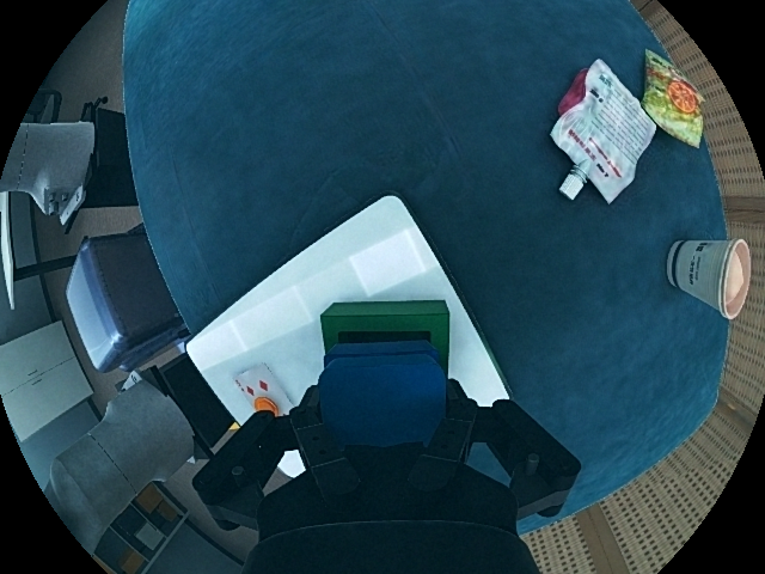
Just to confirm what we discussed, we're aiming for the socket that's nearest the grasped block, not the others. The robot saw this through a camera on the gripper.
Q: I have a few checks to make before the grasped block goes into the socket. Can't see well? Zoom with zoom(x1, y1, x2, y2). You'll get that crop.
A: zoom(270, 280, 490, 500)
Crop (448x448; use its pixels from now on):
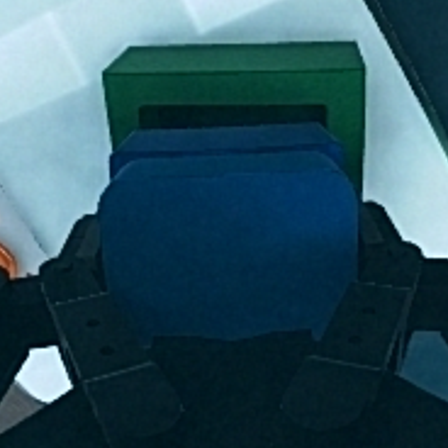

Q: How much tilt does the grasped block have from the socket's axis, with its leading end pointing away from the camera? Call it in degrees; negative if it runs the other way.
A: 16

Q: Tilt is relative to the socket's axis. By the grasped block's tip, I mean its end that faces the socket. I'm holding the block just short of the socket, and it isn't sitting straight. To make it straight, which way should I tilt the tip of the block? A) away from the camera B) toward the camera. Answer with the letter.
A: B

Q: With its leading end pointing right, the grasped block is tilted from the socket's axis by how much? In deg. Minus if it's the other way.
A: -4

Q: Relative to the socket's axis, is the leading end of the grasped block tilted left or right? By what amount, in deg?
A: 4° left

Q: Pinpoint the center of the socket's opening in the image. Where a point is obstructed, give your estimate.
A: [235, 189]

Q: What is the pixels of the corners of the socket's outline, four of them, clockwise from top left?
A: [137, 105], [328, 103], [325, 260], [157, 256]

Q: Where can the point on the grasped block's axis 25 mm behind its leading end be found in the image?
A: [230, 243]

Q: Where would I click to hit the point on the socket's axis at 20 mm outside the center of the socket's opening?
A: [229, 218]

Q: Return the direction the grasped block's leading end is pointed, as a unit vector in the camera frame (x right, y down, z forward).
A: [0.00, 0.03, 1.00]

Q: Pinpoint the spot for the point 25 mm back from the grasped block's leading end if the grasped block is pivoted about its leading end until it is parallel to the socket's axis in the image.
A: [220, 261]

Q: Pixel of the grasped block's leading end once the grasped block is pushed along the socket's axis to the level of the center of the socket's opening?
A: [236, 189]
